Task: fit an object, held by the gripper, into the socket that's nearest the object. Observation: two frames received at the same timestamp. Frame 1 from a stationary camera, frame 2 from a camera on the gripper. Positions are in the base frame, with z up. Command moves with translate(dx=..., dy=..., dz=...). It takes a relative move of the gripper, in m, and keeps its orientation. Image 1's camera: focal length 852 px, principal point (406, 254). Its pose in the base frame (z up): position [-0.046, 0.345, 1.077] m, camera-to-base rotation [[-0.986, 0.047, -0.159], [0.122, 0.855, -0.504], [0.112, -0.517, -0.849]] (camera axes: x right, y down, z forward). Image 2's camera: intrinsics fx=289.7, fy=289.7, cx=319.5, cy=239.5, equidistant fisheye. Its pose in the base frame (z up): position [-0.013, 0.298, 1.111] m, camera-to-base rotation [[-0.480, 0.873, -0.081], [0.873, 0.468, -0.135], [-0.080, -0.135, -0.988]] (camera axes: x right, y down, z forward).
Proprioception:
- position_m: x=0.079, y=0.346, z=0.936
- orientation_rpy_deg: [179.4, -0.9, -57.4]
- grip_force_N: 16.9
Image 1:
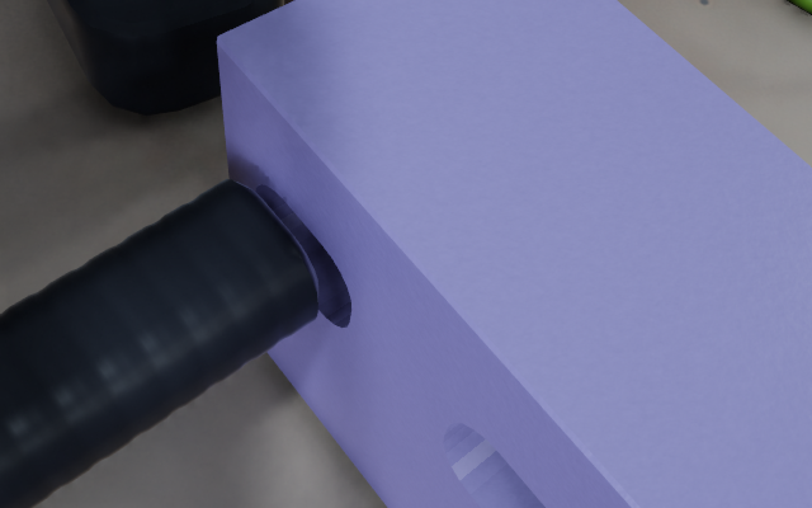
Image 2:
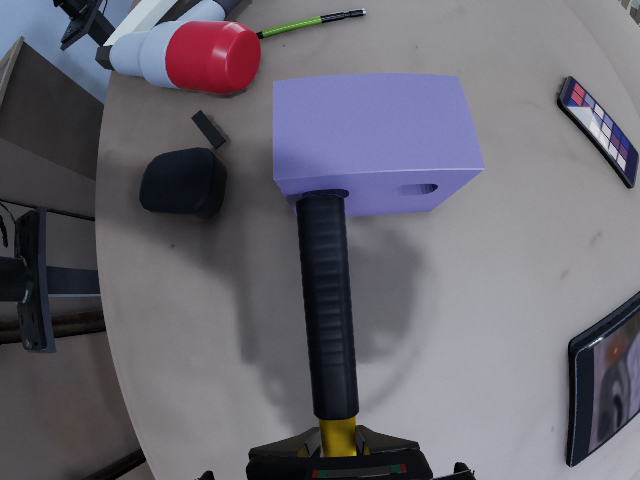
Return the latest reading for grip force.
16.9 N
